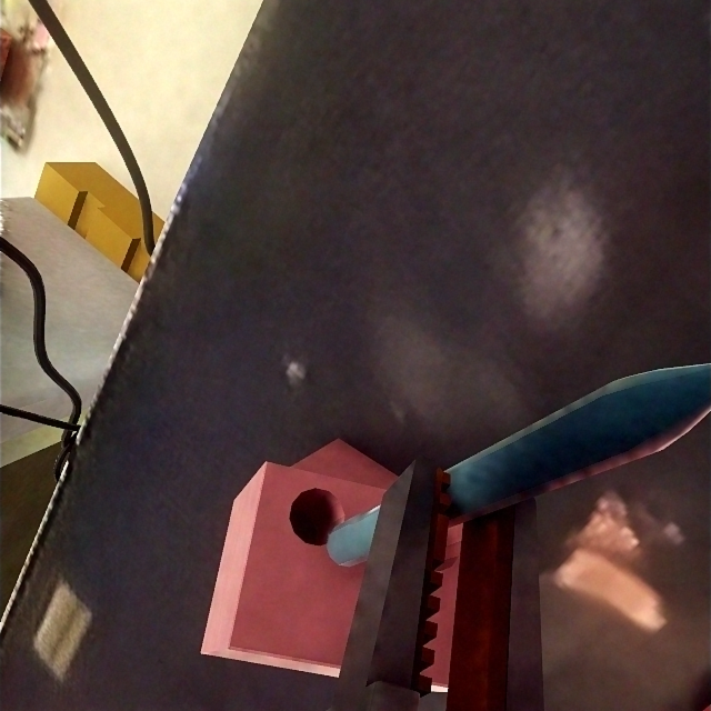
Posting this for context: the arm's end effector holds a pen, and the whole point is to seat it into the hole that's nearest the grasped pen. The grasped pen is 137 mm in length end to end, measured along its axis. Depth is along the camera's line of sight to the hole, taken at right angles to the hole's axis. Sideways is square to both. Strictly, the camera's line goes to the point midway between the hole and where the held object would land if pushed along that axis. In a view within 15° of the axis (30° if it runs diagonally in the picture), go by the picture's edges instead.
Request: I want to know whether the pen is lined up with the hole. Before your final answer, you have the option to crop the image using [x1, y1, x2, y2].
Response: [220, 450, 440, 670]
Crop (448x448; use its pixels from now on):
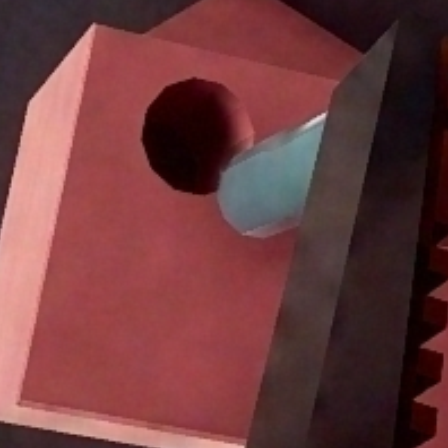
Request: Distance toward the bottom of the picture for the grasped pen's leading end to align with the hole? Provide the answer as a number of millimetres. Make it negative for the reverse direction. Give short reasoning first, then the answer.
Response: Leading end at [255, 194], hole at [198, 135]
Gap along the axis ≈ 6.8 mm
Pushed straight in, it lands at [240, 202]
Its miss has a component of 78.7 px toward the bottom of the picture
Scale that way ≈ 7.64 px/mm
Offset = 78.7 / 7.64 = 10.3 mm
=> -10.3
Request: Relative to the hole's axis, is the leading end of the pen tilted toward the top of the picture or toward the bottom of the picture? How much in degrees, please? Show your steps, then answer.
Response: Leading end at [255, 194]
10 mm back along its center line: [279, 184]
If it were straight, that would be at [279, 183]
The difference has a component of 1.2 px toward the bottom of the picture
At about 8.31 px/mm, that's 1.2 / 8.31 = 0.1 mm
Its back end leans asin(0.1 / 10) = 1° that way, so its leading end points toward the top of the picture
=> 1° up
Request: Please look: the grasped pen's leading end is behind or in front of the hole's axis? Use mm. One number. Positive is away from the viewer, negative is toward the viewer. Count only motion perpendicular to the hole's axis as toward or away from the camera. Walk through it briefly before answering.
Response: Leading end at [255, 194], hole at [198, 135]
Gap along the axis ≈ 6.8 mm
Pushed straight in, it lands at [240, 202]
Its miss has a component of 4.3 px away from the viewer
Scale that way ≈ 7.23 px/mm
Offset = 4.3 / 7.23 = 0.6 mm
=> +0.6
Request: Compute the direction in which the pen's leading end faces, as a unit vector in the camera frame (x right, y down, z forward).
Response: [-0.31, 0.35, 0.88]
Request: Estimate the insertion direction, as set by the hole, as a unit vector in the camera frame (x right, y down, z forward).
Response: [-0.30, 0.37, 0.88]
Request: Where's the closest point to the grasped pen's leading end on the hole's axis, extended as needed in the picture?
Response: [212, 126]
